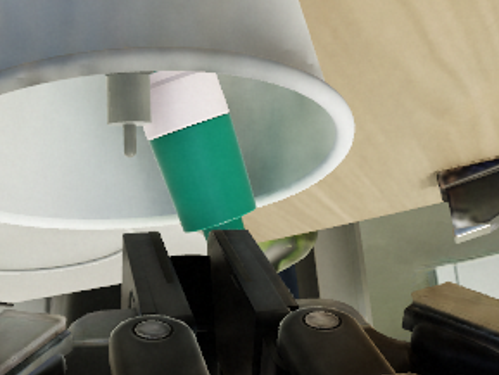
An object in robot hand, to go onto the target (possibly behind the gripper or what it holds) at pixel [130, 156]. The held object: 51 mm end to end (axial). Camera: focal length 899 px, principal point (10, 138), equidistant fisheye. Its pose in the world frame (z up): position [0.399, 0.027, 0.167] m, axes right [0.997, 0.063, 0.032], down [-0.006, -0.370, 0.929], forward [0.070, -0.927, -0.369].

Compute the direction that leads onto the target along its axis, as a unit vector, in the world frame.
[0.00, 0.00, -1.00]
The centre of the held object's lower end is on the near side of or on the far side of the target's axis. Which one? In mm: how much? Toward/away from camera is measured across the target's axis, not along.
3.2 mm to the near side
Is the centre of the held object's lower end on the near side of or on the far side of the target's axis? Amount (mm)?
3.2 mm to the near side
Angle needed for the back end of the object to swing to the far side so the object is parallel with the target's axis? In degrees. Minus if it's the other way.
-1.7
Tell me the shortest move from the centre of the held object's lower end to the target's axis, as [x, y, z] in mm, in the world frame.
[-7.0, -5.0, 0.0]
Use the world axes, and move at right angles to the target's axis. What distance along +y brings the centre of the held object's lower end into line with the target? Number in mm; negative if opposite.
-5.0
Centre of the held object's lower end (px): (181, 261)
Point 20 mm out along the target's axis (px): (138, 253)
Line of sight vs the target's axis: 70.0 degrees
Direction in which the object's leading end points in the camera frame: [-0.02, -0.94, 0.34]
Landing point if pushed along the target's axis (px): (170, 147)
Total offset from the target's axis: 8.6 mm
